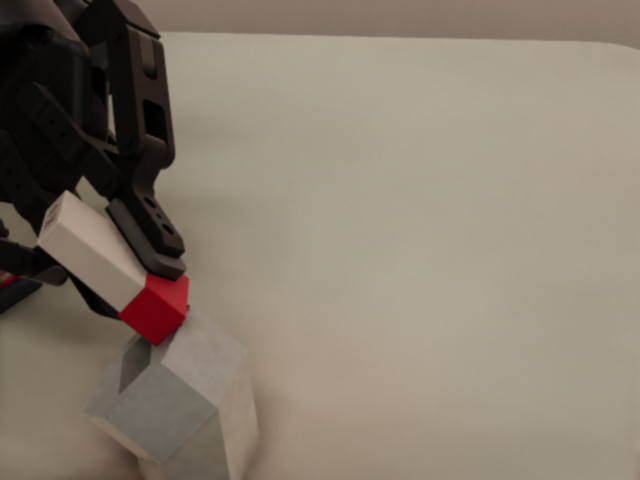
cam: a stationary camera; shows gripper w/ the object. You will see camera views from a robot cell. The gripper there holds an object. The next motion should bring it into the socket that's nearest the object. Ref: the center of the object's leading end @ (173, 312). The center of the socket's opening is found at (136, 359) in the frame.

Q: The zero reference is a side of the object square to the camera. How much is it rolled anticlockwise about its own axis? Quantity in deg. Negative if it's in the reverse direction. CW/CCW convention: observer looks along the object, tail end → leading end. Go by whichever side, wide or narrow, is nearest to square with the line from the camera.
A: -22
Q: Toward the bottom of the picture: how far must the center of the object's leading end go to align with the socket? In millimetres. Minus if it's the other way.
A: +24
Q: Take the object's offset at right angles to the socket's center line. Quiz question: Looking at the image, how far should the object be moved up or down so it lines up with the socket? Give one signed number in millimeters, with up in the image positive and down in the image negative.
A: -24 mm
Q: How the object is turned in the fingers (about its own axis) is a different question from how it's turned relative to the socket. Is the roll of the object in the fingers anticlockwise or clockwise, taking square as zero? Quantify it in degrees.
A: Clockwise, 1°
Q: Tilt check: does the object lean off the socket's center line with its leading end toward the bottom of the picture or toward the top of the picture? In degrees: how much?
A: Up, 1°
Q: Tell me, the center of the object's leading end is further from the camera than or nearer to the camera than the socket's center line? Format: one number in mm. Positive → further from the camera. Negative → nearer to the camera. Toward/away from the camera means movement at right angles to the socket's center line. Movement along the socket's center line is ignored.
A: -5
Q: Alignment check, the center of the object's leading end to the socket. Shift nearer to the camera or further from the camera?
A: Further
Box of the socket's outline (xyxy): [118, 324, 153, 396]
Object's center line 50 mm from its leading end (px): (78, 237)
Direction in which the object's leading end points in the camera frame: [0.74, 0.61, 0.29]
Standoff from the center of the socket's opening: 1 mm
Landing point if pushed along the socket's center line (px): (176, 315)
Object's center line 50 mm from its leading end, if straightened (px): (79, 235)
